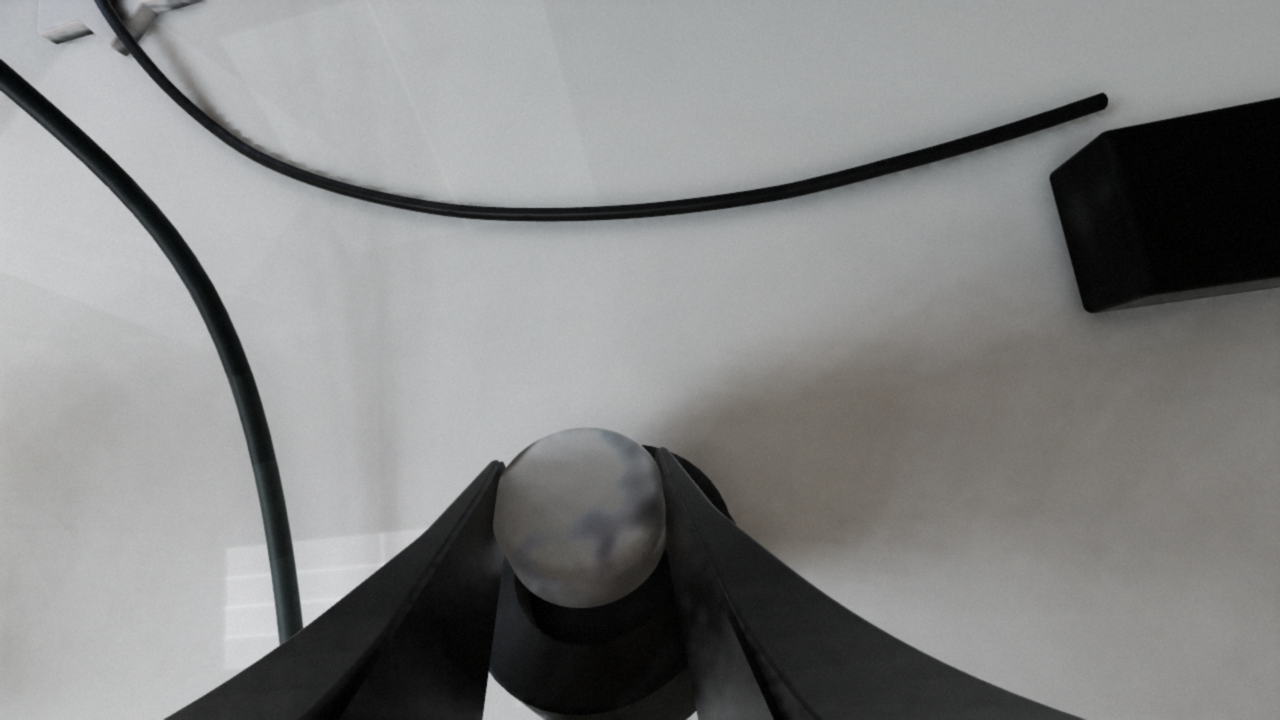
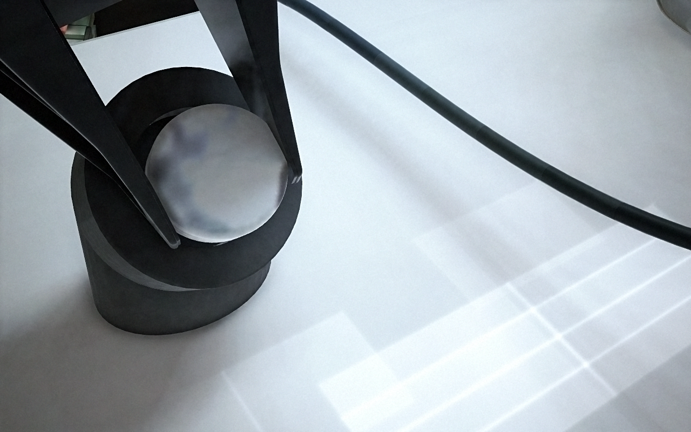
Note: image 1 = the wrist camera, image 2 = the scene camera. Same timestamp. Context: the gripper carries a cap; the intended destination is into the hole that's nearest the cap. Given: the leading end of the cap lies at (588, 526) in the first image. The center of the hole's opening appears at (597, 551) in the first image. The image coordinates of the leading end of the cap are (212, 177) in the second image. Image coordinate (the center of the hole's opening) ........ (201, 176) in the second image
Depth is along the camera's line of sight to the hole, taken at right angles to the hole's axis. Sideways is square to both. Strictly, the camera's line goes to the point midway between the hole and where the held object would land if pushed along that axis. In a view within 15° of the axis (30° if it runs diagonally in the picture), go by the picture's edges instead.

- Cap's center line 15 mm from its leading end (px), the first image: (580, 495)
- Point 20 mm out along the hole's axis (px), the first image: (572, 510)
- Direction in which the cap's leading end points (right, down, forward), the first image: [0.05, 0.73, 0.68]
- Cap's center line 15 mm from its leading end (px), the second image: (219, 171)
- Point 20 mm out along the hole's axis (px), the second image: (221, 165)
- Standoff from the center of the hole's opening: 9 mm
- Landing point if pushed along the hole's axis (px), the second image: (203, 182)
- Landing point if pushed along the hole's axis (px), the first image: (598, 543)

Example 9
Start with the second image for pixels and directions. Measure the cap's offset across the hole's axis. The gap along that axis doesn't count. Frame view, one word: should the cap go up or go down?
up

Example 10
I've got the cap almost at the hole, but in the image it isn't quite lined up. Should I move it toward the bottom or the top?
top

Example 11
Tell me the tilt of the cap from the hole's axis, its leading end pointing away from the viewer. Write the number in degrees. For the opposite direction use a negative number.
11

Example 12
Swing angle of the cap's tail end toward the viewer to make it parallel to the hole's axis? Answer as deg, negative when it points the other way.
-11

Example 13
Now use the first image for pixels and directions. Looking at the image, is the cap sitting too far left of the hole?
No
